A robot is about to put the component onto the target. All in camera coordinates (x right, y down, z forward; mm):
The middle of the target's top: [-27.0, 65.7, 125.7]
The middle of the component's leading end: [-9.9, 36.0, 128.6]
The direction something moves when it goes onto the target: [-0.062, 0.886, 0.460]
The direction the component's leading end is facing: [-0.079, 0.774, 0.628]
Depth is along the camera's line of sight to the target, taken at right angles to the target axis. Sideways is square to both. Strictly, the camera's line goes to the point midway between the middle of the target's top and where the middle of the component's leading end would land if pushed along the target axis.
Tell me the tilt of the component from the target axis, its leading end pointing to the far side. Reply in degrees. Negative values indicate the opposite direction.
+12
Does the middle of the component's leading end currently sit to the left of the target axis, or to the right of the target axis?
Right
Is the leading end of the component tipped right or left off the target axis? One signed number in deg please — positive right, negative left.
0
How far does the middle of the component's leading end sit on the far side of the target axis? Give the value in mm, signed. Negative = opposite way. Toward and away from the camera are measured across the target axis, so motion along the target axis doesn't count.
+14.0
